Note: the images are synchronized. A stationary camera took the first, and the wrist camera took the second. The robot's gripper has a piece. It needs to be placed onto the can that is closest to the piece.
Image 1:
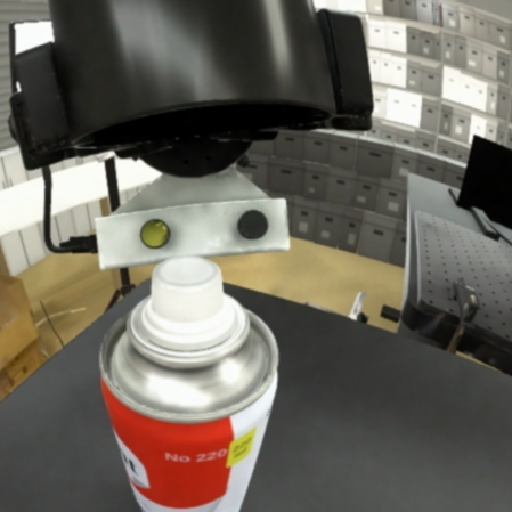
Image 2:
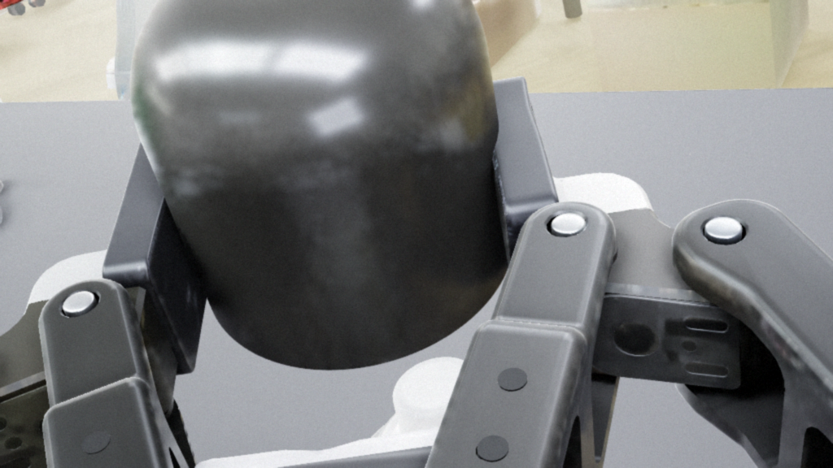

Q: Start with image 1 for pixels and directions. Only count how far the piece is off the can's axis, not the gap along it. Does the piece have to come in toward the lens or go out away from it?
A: in
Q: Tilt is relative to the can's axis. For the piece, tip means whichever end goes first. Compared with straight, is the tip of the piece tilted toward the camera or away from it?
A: The tip is tilted 11° toward the camera.
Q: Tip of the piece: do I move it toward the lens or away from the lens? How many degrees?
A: Away from the lens, 11°
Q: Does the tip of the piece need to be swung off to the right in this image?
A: No.
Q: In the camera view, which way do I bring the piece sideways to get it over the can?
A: To the left
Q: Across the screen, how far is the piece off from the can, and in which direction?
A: 5 mm to the right
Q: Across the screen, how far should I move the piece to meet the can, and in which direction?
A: 5 mm to the left
